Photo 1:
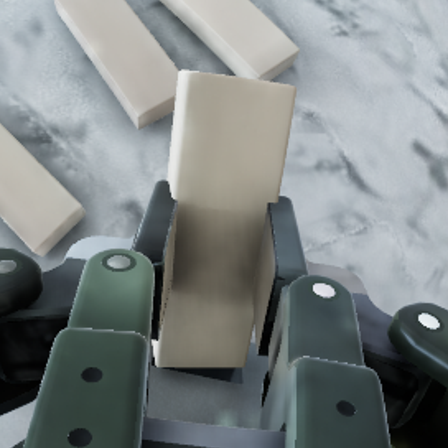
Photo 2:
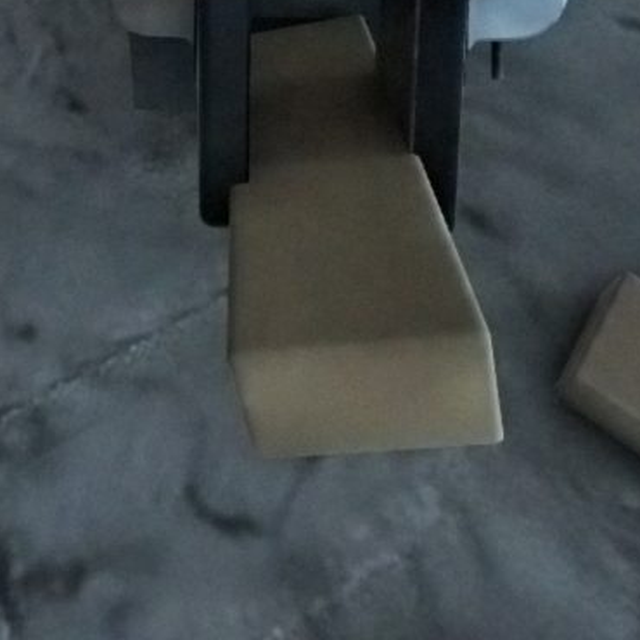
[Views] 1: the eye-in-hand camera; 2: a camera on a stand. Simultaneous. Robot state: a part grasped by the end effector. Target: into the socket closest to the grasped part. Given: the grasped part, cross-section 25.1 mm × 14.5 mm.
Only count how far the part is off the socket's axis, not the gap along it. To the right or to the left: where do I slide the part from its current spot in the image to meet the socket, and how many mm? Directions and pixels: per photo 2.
To the left, 0.7 mm
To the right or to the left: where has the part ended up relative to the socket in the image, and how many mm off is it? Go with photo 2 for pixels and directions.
To the right, 0.7 mm
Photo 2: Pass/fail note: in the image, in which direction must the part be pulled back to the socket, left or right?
Left
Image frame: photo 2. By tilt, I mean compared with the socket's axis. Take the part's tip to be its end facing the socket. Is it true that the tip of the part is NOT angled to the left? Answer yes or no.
no
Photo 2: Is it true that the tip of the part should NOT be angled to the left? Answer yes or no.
yes
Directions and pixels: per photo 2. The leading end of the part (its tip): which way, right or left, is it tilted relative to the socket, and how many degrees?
Left, 6°
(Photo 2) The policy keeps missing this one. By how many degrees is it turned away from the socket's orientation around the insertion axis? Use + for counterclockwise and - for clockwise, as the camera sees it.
11°
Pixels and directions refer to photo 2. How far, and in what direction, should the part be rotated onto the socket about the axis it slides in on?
11 degrees clockwise
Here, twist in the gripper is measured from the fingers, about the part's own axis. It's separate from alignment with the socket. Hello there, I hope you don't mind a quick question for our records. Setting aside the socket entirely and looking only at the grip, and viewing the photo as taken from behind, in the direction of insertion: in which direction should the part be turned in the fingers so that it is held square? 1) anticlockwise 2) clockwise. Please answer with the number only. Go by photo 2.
2
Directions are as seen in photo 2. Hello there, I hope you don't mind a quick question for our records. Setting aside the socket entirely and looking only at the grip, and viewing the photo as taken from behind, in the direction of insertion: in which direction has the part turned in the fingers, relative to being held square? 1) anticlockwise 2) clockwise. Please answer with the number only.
1
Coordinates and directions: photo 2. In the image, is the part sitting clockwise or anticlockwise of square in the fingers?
anticlockwise
